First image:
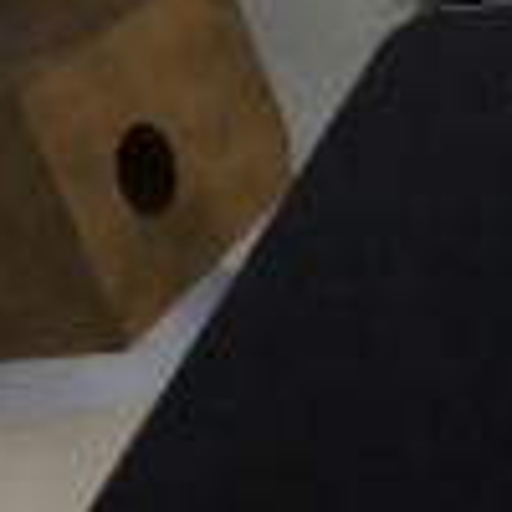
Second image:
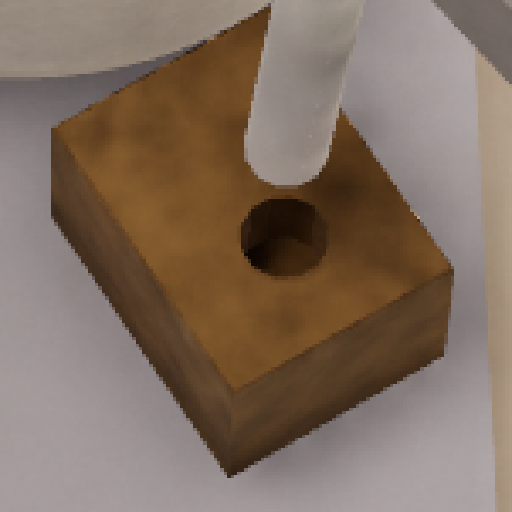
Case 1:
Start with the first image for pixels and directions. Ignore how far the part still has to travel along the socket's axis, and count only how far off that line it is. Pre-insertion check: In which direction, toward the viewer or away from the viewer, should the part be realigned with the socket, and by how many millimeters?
Toward the viewer, 3 mm
